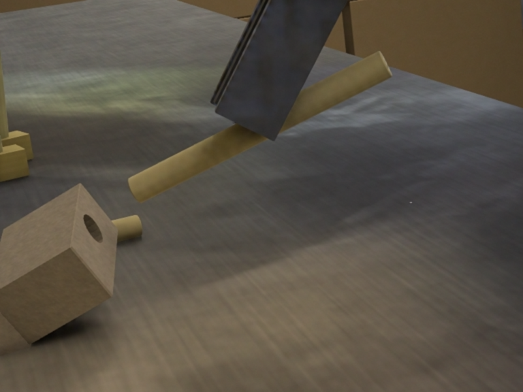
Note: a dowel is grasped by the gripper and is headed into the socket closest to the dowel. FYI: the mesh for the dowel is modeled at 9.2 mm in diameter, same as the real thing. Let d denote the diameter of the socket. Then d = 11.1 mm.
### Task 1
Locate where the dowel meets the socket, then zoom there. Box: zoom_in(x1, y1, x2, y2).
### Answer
zoom_in(30, 100, 230, 300)
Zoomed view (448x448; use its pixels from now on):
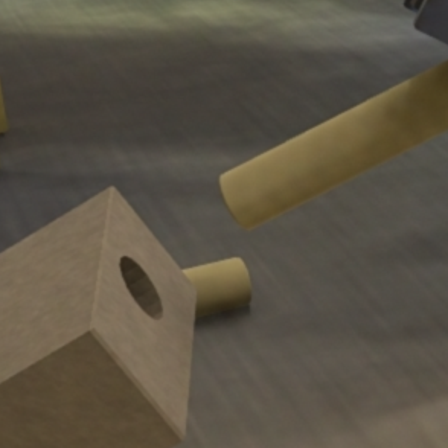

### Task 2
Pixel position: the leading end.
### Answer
[233, 203]

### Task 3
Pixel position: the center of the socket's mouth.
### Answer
[141, 287]

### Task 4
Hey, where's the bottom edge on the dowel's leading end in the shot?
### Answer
[248, 231]

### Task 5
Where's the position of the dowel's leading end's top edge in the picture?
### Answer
[219, 175]

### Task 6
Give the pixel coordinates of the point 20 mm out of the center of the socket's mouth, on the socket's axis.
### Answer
[249, 223]

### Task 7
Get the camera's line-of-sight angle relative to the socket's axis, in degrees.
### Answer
71

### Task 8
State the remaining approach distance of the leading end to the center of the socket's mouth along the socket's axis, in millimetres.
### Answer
21.4 mm

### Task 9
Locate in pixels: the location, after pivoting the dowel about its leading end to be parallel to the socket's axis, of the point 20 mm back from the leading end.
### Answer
[346, 136]

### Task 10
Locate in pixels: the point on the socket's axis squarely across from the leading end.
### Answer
[257, 218]

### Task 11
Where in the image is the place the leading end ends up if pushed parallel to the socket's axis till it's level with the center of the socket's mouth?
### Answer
[116, 273]

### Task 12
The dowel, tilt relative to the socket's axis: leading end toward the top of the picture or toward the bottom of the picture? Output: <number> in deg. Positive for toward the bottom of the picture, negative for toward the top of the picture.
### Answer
-4

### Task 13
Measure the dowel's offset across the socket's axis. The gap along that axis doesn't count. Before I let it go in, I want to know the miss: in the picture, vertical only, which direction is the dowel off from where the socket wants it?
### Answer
Up

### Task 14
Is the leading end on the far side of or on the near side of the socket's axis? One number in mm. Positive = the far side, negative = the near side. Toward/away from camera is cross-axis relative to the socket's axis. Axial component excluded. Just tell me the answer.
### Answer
-6.4

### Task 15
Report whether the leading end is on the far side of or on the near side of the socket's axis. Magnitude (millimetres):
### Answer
6.4 mm to the near side

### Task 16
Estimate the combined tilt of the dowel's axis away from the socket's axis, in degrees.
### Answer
4
